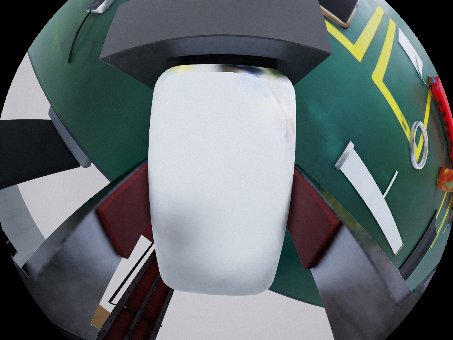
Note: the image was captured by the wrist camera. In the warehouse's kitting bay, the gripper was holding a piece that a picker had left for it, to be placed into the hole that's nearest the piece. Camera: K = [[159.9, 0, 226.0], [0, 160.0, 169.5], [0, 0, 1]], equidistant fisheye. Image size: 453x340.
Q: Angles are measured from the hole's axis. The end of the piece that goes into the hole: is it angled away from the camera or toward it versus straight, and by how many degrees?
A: Away from the camera, 4°

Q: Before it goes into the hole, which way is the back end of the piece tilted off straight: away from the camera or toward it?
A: The back end is tilted 4° toward the camera.

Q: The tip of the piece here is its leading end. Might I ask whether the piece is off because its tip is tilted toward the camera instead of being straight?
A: No

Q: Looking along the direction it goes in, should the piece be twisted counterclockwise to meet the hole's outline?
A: Yes.

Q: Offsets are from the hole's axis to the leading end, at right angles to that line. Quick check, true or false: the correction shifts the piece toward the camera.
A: False

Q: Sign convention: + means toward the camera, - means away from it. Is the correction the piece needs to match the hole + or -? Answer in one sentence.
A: The correction is -.

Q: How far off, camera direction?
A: 8.4 mm too close to the camera.
